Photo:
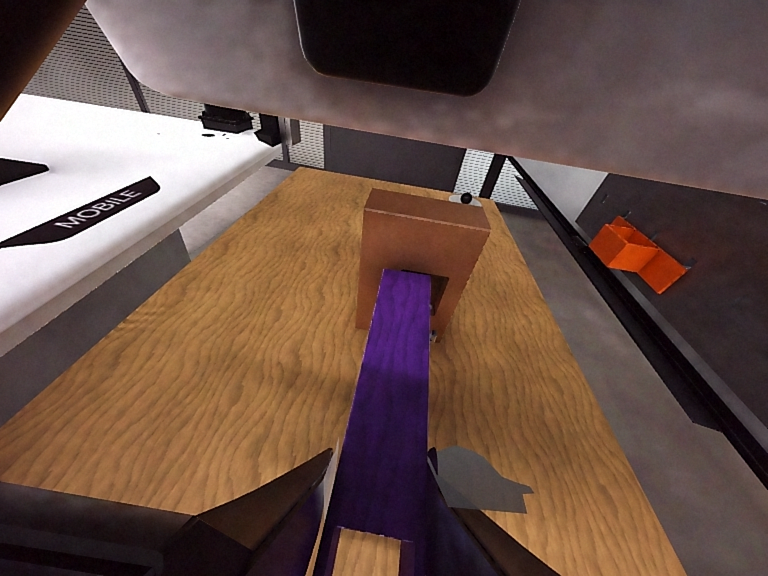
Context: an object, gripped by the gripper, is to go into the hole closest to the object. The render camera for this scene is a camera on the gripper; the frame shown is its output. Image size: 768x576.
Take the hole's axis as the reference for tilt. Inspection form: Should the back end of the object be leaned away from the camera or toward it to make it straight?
The back end should be leaned 1.7° toward the camera.
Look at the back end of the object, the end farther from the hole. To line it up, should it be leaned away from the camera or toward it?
Toward it
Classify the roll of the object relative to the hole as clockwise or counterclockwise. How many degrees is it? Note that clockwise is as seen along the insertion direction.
Counterclockwise, 2.7°
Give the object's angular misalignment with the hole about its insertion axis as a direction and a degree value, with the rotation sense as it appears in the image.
anticlockwise 2.7 deg
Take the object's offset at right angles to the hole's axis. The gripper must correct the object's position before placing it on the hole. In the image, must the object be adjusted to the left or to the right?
To the right
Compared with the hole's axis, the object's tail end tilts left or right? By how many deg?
Left, 1.2°
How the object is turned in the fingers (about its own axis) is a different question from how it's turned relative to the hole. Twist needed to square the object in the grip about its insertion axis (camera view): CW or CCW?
CW
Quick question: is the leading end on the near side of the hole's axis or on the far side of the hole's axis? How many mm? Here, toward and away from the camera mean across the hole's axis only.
Near side, 5 mm
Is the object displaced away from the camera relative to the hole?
No
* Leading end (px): (403, 291)
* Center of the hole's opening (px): (419, 294)
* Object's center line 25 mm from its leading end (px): (399, 322)
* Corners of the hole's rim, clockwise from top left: (401, 269), (449, 277), (434, 316), (393, 308)
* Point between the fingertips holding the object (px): (378, 470)
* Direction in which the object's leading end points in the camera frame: [0.14, -0.68, 0.72]
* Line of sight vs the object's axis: 44.1°
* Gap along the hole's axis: 5 mm
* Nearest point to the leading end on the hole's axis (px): (419, 299)
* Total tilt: 2.1°
